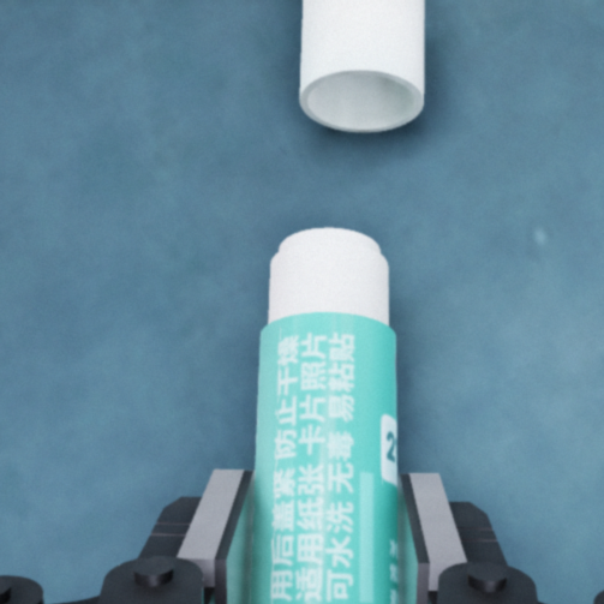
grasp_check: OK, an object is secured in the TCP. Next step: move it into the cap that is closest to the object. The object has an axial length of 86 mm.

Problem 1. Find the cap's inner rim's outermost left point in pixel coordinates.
(307, 102)
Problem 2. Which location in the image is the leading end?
(329, 251)
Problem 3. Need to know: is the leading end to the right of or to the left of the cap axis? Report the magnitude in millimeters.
Left, 5.5 mm
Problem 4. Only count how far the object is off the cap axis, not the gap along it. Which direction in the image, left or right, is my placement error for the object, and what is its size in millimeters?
Left, 5.5 mm
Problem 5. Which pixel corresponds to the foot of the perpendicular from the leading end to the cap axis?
(358, 270)
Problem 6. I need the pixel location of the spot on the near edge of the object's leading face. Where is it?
(329, 227)
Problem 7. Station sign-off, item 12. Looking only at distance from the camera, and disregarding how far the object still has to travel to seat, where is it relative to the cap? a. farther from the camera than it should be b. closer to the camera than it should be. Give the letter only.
b
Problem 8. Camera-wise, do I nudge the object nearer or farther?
farther
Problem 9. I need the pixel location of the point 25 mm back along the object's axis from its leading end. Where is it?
(327, 380)
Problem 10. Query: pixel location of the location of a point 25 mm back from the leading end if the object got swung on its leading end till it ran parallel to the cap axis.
(326, 384)
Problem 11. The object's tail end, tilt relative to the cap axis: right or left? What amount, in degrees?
Right, 1°
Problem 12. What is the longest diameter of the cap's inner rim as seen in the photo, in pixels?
107 px
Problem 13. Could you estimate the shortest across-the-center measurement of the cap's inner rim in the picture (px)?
54 px
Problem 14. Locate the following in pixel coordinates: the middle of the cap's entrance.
(361, 103)
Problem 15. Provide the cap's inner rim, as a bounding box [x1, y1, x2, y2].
[308, 75, 414, 128]
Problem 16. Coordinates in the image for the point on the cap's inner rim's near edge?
(363, 74)
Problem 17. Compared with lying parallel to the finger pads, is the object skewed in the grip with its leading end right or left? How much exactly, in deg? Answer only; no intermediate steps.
0°
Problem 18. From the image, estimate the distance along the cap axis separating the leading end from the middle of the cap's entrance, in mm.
35.3 mm
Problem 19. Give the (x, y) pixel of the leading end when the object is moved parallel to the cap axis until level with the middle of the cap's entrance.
(334, 75)
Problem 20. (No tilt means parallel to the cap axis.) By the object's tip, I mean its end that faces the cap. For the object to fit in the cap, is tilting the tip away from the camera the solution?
No
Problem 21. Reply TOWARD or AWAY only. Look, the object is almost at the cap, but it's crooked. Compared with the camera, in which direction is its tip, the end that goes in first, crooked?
AWAY
